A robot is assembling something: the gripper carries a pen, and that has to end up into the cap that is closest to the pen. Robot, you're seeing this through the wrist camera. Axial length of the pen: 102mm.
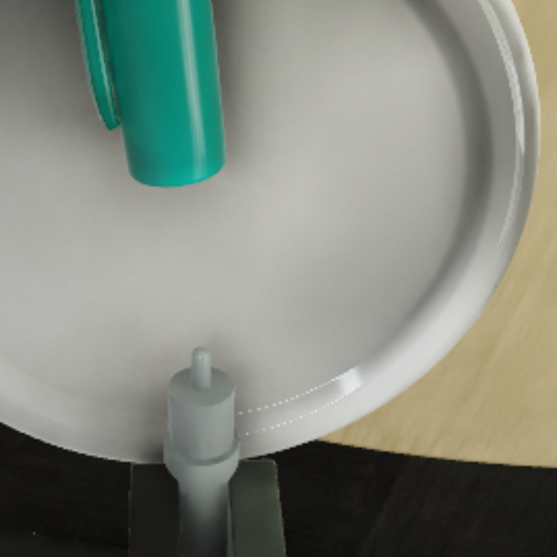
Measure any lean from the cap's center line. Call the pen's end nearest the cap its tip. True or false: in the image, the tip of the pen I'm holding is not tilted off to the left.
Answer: True
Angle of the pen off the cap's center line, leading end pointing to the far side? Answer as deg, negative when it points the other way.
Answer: 0
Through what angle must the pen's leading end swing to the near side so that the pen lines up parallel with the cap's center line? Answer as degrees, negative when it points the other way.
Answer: 0
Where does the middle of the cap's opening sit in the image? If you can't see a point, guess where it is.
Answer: (177, 165)
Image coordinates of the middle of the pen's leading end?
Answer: (201, 347)
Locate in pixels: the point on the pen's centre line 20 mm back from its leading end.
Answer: (201, 457)
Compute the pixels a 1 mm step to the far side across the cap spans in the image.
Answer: 3.3
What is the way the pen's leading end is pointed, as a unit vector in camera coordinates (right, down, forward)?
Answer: [-0.01, -0.87, -0.50]
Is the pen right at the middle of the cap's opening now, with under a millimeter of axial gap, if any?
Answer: no
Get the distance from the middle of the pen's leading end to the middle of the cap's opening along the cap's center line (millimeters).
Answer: 28
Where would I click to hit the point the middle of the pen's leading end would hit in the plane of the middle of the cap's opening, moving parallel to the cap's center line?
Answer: (176, 166)
